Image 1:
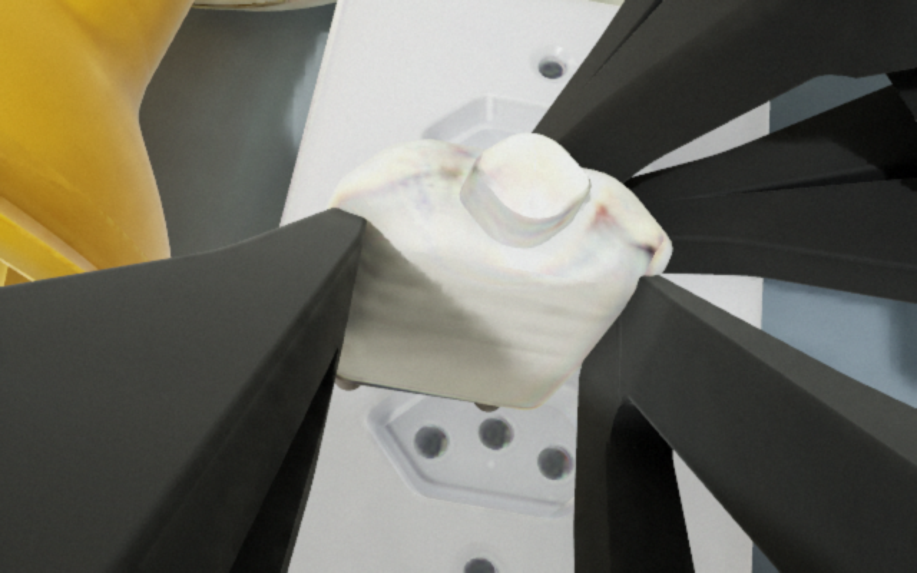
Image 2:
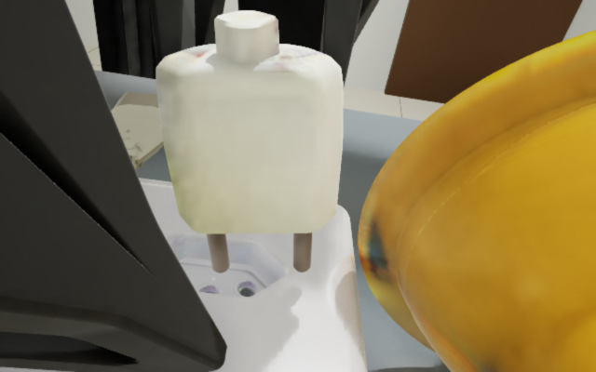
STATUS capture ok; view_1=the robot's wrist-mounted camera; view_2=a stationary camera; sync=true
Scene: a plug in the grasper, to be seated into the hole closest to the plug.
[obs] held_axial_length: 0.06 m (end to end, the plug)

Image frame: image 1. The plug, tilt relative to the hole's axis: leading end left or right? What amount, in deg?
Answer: Left, 8°
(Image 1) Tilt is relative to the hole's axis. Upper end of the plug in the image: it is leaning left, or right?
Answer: right
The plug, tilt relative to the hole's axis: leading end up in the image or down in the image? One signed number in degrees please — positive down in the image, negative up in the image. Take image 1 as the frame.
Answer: 3
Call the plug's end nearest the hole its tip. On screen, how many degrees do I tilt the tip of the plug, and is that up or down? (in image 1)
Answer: 3°, up
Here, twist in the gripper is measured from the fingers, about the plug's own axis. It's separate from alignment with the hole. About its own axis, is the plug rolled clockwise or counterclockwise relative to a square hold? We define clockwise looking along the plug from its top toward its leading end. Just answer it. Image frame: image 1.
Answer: Counterclockwise
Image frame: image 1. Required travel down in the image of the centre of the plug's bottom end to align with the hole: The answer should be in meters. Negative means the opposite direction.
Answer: 0.0061
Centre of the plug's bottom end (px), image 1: [417, 389]
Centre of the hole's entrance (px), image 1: [498, 440]
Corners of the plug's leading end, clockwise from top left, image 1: [336, 362], [499, 387], [497, 416], [331, 391]
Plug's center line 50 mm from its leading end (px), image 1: [504, 228]
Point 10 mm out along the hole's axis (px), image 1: [506, 424]
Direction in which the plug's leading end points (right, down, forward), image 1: [-0.20, 0.40, 0.90]
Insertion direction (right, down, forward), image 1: [-0.07, 0.36, 0.93]
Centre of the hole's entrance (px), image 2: [213, 262]
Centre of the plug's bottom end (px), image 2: [261, 268]
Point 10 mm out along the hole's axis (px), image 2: [214, 233]
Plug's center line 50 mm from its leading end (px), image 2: [249, 78]
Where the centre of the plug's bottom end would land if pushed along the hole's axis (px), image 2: [260, 280]
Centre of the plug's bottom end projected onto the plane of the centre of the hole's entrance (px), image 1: [416, 396]
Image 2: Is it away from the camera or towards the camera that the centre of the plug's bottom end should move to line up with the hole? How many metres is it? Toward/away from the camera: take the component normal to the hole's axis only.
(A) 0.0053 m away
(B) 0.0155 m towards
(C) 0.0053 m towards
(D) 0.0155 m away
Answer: A
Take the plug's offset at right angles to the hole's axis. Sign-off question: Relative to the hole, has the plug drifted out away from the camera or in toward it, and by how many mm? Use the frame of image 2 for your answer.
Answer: In toward the camera, 5.3 mm
